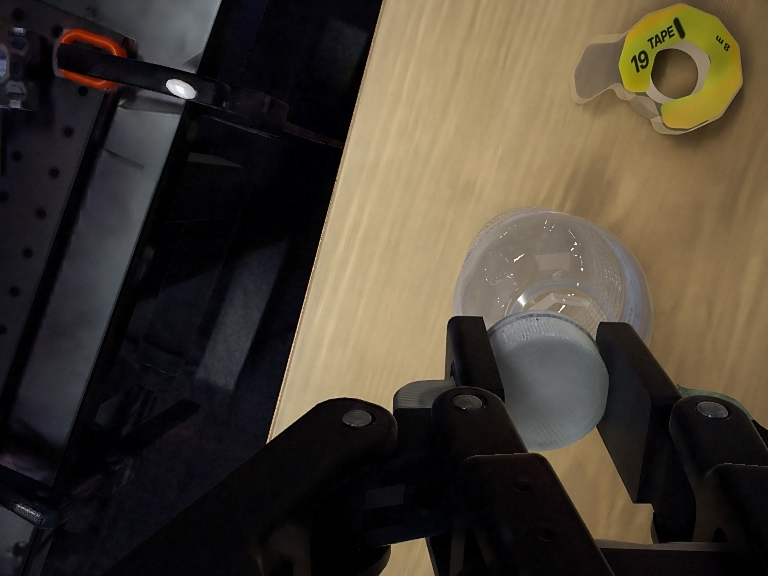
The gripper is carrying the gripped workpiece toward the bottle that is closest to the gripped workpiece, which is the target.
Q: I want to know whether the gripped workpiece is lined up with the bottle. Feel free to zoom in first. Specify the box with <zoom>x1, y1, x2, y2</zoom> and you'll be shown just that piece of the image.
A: <zoom>390, 220, 690, 520</zoom>
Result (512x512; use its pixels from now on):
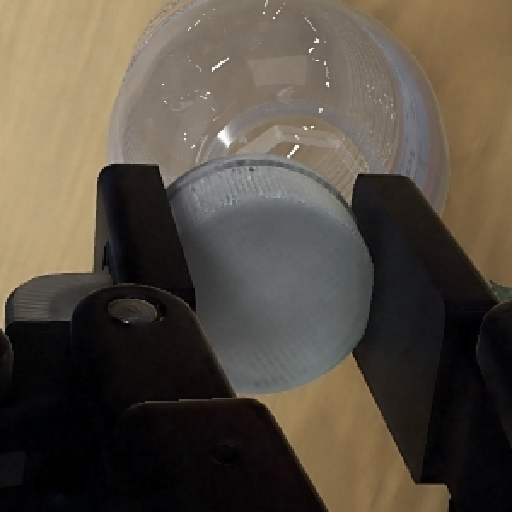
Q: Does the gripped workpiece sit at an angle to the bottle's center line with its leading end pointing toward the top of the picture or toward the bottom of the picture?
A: Up
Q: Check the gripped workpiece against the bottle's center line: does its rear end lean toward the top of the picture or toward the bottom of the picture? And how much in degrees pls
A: Down, 12 deg
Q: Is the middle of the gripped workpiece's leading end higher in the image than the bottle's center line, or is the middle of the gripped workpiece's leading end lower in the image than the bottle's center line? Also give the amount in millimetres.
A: Higher, 0.1 mm
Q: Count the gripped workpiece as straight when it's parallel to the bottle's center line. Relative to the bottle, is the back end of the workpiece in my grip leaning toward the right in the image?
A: Yes
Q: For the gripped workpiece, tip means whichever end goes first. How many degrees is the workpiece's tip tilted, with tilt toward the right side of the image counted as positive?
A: -6°
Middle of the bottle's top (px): (298, 204)
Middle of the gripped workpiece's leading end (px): (246, 255)
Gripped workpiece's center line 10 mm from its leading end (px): (260, 291)
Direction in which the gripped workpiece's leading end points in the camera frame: [0.02, -0.34, 0.94]
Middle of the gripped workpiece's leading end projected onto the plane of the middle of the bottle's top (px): (233, 202)
